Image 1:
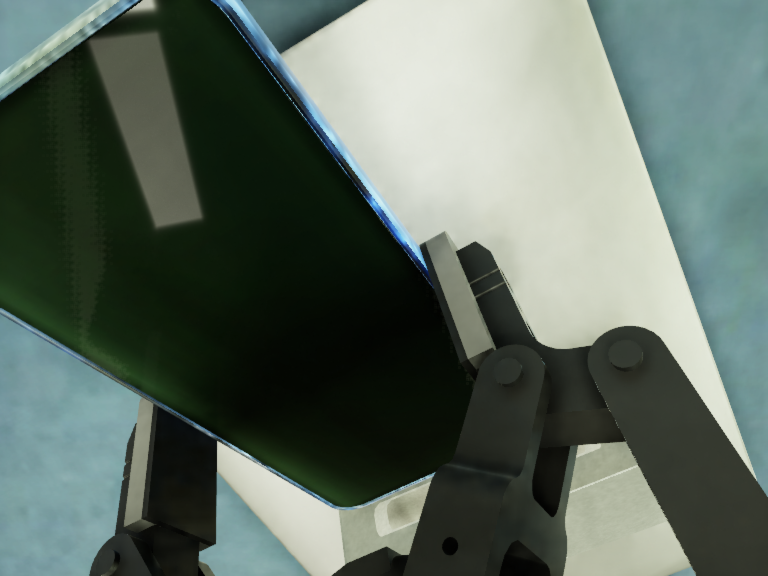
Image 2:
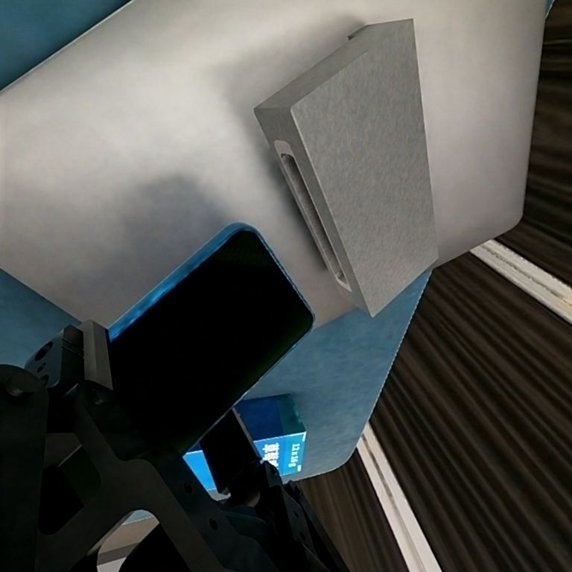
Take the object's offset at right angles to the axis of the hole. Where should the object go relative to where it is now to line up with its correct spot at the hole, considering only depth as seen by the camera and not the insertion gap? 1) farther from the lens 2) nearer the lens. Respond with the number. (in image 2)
2
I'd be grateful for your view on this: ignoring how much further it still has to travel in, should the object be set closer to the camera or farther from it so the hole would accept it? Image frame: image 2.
closer
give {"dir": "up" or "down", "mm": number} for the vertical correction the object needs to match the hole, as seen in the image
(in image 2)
{"dir": "up", "mm": 7.1}
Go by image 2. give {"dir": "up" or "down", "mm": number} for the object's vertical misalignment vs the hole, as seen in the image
{"dir": "down", "mm": 7.1}
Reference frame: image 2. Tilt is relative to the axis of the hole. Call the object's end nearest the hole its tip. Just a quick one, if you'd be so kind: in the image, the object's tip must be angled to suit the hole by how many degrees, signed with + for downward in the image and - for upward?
+3°
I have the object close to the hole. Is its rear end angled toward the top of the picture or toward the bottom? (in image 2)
Bottom
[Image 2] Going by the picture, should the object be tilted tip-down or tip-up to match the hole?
tip-down
